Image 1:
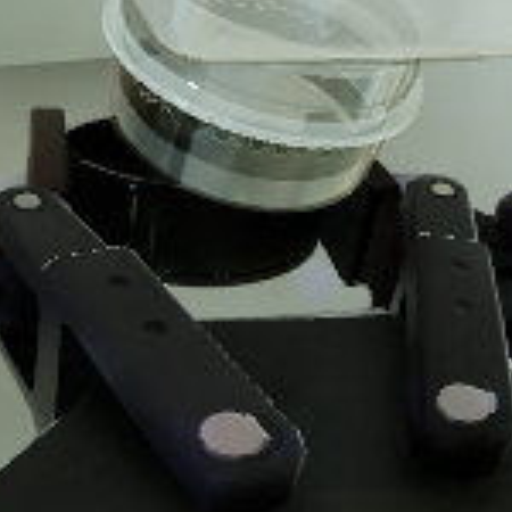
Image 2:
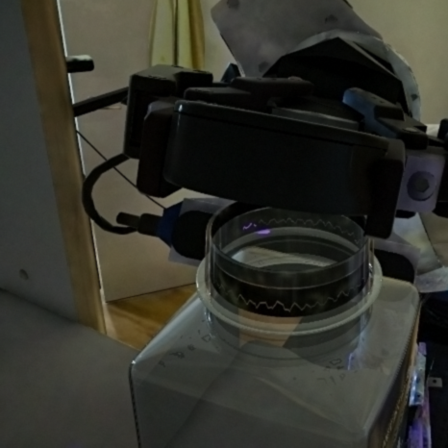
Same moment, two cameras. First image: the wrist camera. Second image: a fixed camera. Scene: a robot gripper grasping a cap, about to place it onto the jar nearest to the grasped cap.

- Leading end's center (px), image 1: (195, 144)
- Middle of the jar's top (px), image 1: (241, 118)
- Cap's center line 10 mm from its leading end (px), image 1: (190, 191)
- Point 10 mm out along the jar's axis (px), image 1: (227, 161)
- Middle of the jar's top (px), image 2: (291, 225)
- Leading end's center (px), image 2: (272, 193)
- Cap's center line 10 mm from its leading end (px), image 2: (279, 155)
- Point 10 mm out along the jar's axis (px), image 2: (291, 195)
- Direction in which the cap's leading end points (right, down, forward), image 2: [-0.18, 0.98, 0.05]
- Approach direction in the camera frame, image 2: [-0.06, 0.91, 0.42]
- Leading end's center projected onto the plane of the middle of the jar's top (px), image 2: (273, 251)
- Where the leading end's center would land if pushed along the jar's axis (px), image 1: (217, 72)
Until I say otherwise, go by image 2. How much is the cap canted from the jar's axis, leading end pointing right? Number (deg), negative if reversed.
-10
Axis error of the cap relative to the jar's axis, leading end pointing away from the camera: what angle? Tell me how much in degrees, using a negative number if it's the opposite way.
-21
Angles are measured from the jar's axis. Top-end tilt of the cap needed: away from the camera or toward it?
The top end needs tilting 21° toward the camera.
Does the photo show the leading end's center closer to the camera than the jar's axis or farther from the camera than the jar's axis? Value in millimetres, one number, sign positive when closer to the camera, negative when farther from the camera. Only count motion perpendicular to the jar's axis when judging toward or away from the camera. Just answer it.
13.7
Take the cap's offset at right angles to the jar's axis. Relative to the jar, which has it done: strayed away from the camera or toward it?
toward
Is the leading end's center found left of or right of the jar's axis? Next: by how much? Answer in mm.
5.1 mm left
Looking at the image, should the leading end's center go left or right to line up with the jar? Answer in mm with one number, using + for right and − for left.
5.1
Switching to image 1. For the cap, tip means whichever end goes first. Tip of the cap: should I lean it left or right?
Right.
